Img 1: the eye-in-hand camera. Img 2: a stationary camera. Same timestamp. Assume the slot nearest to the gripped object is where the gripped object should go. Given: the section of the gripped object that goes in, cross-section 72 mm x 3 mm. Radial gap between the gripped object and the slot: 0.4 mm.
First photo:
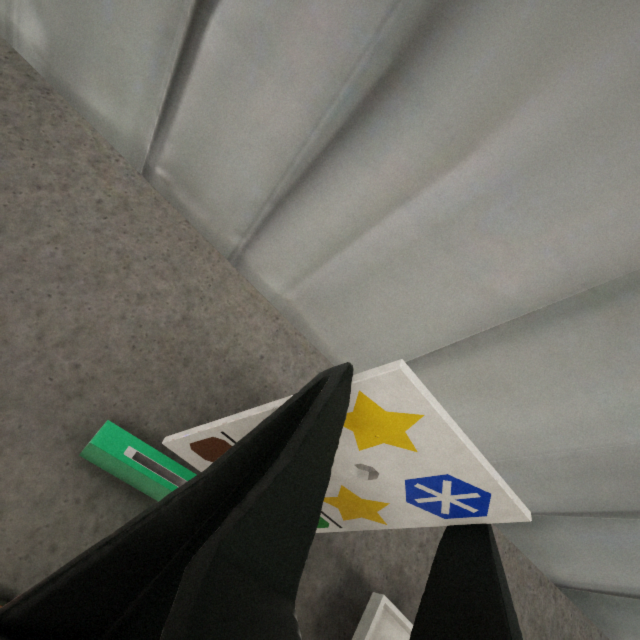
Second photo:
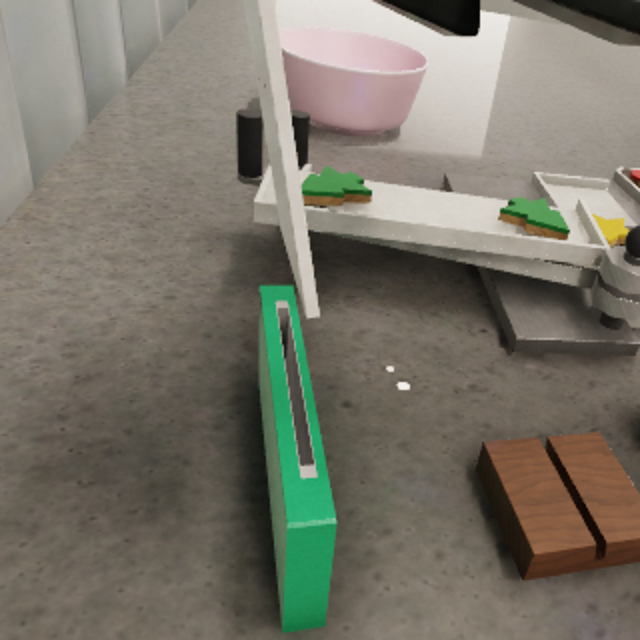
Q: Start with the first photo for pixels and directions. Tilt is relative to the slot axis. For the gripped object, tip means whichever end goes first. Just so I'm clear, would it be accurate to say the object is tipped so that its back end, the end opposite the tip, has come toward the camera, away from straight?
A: No
